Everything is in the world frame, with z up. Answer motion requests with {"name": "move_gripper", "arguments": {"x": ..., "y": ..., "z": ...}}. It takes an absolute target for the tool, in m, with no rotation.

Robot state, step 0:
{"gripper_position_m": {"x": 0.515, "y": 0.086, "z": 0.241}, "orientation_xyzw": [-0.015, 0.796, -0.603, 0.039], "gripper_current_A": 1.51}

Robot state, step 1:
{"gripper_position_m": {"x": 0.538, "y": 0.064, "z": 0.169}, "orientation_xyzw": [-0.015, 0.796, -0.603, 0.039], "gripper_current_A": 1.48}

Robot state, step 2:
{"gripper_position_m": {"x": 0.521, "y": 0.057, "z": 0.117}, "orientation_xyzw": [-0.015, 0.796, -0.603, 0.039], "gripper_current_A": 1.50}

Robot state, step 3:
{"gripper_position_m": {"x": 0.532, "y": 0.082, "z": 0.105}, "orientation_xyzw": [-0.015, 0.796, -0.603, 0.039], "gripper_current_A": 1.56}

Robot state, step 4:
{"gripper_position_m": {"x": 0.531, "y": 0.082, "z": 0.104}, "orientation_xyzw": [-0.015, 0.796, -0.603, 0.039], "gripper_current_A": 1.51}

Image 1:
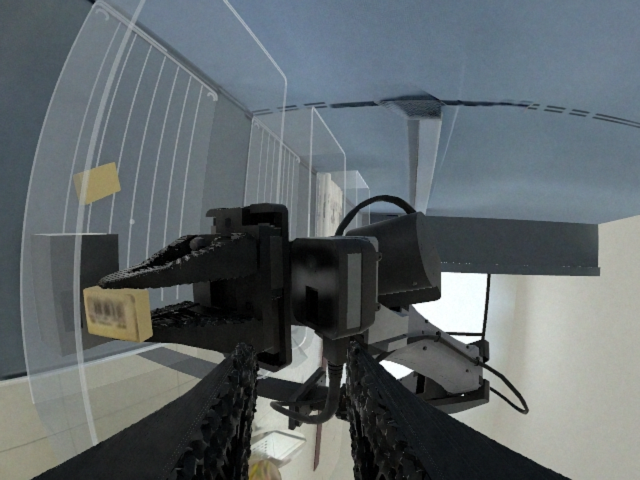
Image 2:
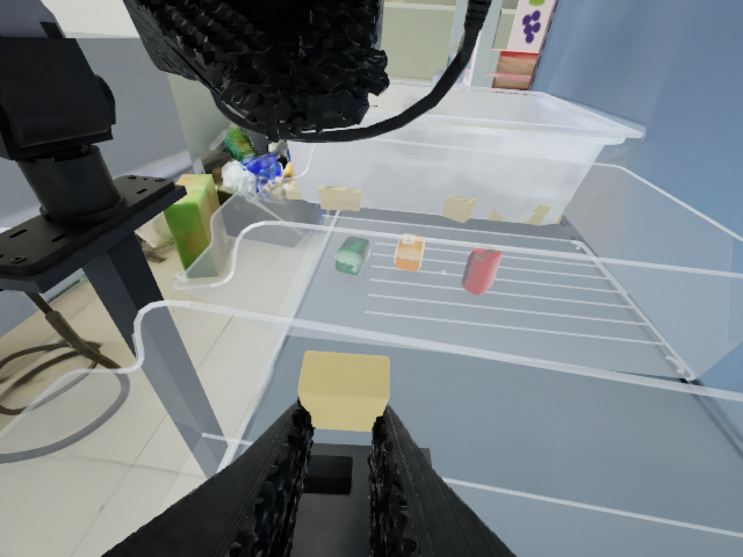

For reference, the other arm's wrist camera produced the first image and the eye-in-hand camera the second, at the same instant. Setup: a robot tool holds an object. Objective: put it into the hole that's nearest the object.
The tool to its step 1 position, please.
{"name": "move_gripper", "arguments": {"x": 0.538, "y": 0.064, "z": 0.169}}
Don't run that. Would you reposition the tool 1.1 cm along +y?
{"name": "move_gripper", "arguments": {"x": 0.531, "y": 0.093, "z": 0.104}}
